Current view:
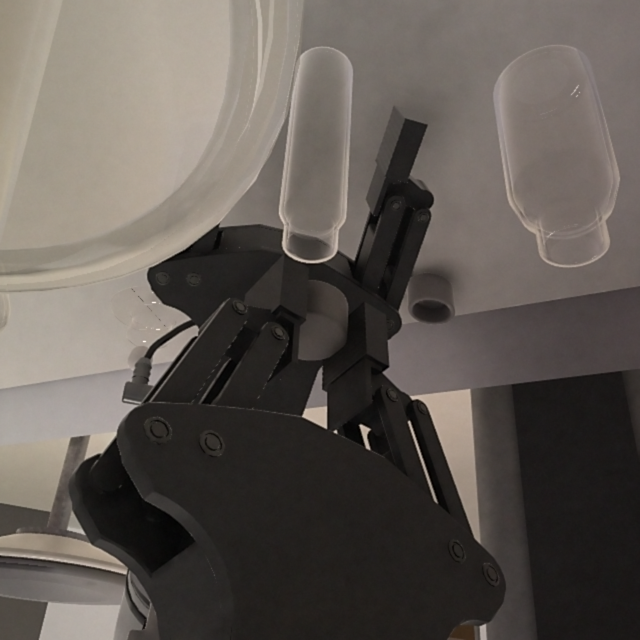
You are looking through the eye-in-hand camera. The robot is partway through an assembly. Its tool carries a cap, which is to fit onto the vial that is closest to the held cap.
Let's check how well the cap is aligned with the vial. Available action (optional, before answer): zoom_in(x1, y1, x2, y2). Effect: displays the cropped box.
zoom_in(220, 190, 380, 350)
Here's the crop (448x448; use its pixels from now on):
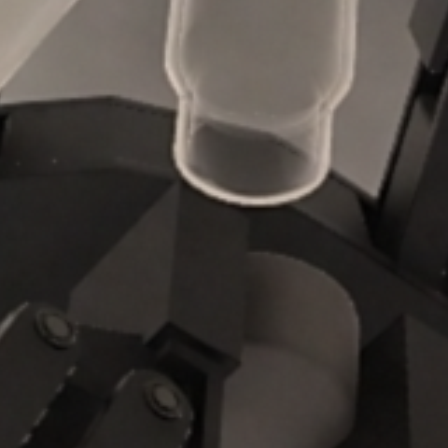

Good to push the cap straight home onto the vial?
Not yet. Swing the cap's rear end 12° away from the viewer, pivoting on its leading end. Move the cap 2 mm to the left. Then slide it straight on.
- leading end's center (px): [255, 321]
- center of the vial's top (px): [250, 169]
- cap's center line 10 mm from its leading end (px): [249, 396]
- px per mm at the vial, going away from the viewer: 5.9
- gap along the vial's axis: 18 mm
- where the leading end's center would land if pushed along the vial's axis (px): [266, 175]
